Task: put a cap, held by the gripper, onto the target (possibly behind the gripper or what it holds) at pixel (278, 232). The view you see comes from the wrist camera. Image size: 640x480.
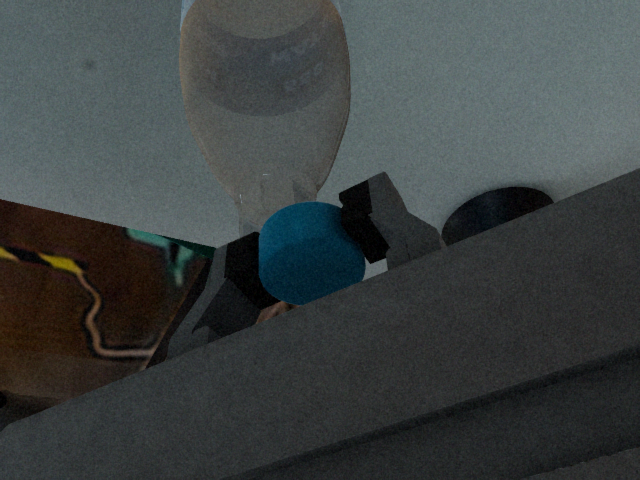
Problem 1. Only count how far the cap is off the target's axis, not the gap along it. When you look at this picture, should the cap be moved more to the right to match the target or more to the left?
left
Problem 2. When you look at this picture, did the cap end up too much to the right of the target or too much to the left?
right
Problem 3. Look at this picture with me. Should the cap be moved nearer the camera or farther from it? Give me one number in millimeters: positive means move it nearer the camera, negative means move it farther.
-2 mm
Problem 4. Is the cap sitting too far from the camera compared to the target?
No
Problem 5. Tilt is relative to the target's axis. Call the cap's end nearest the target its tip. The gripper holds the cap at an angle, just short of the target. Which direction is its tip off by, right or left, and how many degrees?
Right, 2 degrees
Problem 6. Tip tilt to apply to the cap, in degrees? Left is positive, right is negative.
+2°
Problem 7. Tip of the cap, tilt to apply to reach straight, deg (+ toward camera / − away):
4°
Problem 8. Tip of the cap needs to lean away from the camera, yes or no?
No
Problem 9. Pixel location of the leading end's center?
(309, 237)
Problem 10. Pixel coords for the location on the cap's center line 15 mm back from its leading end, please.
(312, 274)
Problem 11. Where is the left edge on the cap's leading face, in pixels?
(258, 240)
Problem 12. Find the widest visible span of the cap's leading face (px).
102 px
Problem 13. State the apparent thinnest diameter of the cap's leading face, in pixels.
71 px
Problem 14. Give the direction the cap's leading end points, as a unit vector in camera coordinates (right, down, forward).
[-0.07, -0.72, 0.69]
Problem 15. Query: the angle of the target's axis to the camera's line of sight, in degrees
50°
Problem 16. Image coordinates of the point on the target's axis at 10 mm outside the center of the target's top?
(280, 257)
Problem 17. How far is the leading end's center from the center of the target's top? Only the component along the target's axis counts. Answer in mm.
5 mm
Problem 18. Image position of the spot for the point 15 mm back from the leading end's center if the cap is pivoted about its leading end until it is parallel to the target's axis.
(314, 276)
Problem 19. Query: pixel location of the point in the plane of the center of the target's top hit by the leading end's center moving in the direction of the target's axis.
(308, 224)
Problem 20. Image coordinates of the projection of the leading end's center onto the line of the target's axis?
(279, 244)
